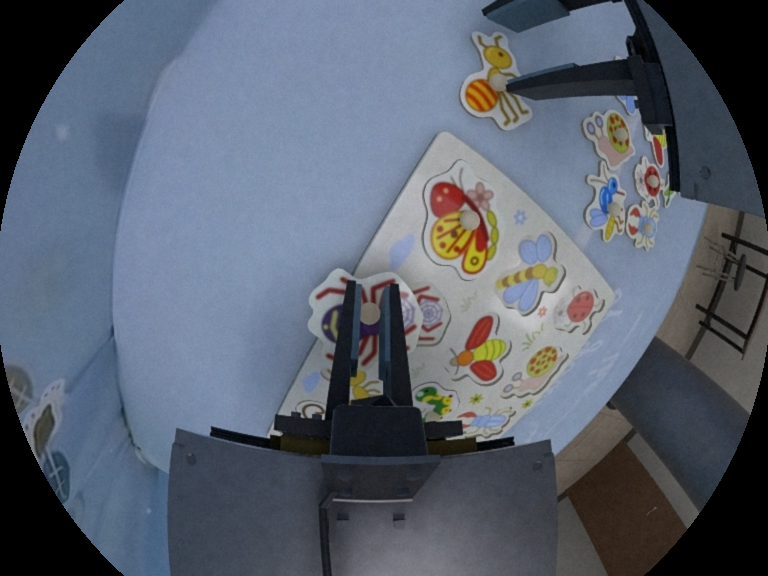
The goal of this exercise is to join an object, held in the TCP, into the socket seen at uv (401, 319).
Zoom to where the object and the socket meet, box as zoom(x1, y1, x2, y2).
zoom(200, 180, 470, 450)
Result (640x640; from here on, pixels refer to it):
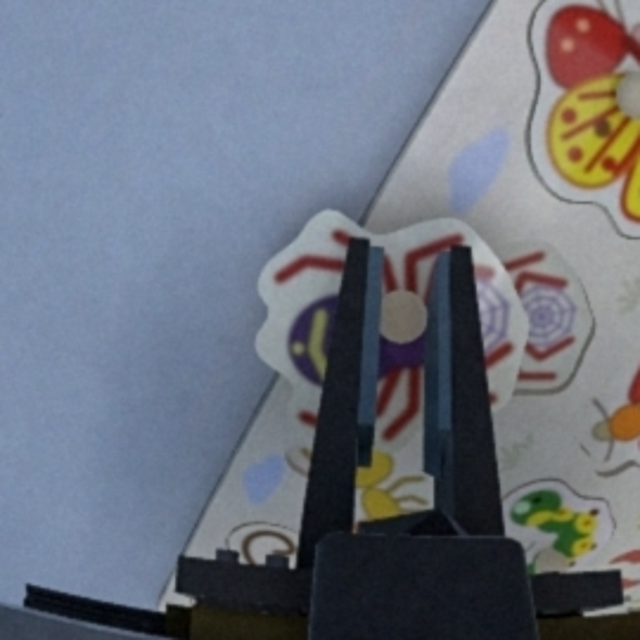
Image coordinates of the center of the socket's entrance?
[478, 331]
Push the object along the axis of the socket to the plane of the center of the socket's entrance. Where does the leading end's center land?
[389, 299]
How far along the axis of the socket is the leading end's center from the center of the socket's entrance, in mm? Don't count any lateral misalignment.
18.0 mm
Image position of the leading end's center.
[389, 329]
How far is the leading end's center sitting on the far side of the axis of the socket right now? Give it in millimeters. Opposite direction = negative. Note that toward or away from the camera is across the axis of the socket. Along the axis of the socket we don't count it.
-14.3
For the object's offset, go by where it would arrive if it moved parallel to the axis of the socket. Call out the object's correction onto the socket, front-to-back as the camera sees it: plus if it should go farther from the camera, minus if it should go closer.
+14.3 mm
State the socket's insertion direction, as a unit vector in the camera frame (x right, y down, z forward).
[-0.08, -0.36, 0.93]
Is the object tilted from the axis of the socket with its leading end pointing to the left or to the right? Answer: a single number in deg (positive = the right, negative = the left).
-5
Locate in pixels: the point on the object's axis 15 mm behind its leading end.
[391, 335]
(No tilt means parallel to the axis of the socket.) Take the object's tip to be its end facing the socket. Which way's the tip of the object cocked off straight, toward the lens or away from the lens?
Away
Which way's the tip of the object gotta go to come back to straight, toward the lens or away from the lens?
Toward
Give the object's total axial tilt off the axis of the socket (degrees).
23 degrees
